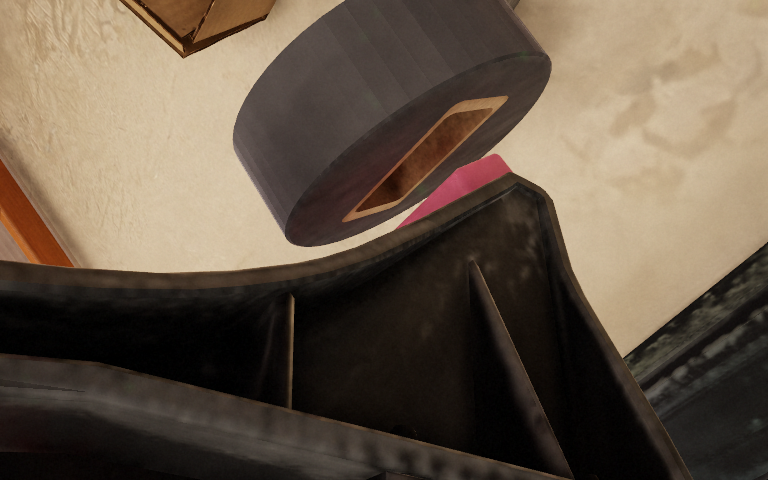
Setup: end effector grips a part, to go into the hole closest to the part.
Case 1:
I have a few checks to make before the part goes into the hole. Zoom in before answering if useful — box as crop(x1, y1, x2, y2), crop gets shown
crop(230, 0, 550, 320)
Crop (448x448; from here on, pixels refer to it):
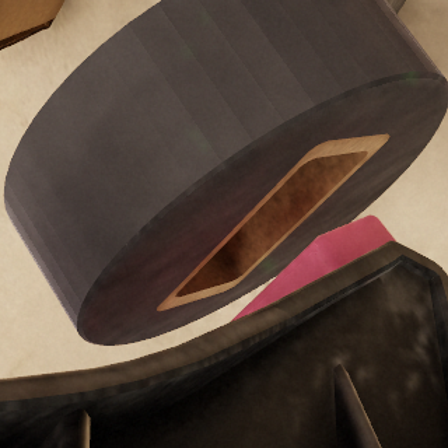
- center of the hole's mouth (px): x=268, y=227
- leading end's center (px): x=278, y=287
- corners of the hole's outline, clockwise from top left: x=308, y=158, x=373, y=149, x=237, y=279, x=170, y=299
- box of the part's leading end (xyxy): [188, 208, 377, 359]
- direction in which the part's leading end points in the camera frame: [-0.57, -0.80, 0.16]
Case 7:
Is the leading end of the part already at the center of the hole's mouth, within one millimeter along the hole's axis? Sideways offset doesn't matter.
no
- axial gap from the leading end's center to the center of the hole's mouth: 10.9 mm
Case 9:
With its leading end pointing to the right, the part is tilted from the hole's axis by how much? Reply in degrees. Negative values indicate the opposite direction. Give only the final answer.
-2.5
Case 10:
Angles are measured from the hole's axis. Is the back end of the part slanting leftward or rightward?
It slants rightward.
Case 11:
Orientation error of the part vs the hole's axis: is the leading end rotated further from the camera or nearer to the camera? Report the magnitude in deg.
nearer, 2.5°
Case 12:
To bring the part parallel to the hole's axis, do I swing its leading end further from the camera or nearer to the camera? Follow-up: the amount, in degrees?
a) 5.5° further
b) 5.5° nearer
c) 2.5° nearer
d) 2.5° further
d
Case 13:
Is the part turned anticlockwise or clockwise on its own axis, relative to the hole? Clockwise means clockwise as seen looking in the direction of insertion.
anticlockwise
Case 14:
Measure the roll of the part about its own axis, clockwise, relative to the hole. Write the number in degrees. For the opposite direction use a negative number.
-3.4
